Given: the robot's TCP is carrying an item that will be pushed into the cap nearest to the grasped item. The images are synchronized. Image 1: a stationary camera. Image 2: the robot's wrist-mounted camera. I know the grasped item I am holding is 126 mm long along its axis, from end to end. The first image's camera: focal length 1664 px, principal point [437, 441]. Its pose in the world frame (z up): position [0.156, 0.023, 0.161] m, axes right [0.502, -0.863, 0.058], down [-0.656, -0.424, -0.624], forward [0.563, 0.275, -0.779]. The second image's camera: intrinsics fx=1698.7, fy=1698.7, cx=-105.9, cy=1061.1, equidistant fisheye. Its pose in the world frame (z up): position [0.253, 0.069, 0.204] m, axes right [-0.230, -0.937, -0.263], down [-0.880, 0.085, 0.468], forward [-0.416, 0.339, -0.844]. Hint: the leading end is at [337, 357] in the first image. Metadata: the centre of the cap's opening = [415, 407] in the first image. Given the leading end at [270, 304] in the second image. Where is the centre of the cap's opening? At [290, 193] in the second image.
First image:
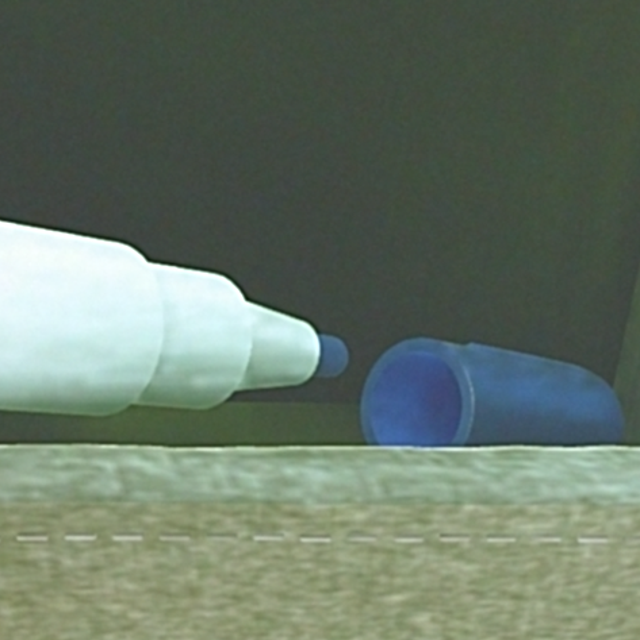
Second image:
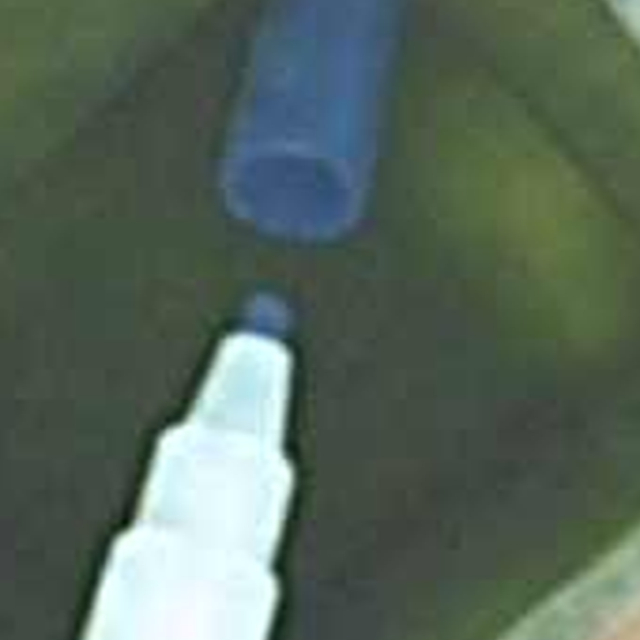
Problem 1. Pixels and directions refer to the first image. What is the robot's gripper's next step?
Tilt the item's tail end 3 deg to the near side, pivoting on its leading end. Shift the item 4.0 mm toward the bottom of the picture and 3.5 mm to the far side. Then slide it straight in.

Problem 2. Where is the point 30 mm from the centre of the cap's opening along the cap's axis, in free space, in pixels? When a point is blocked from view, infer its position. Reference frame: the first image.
[226, 384]

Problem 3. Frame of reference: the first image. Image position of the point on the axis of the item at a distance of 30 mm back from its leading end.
[97, 328]

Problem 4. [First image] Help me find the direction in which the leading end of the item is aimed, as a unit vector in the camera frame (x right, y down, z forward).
[0.61, 0.04, 0.79]

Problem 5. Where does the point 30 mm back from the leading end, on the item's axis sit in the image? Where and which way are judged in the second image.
[192, 578]

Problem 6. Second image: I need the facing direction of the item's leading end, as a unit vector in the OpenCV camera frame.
[0.30, -0.95, 0.10]

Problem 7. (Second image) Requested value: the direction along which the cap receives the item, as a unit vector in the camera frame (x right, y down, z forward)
[0.28, -0.95, 0.14]

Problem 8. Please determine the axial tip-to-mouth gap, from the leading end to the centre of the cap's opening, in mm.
18.7 mm

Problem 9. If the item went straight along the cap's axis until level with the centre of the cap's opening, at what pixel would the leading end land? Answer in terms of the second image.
[303, 162]

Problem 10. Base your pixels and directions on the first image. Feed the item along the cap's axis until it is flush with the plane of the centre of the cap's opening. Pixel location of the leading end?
[447, 374]
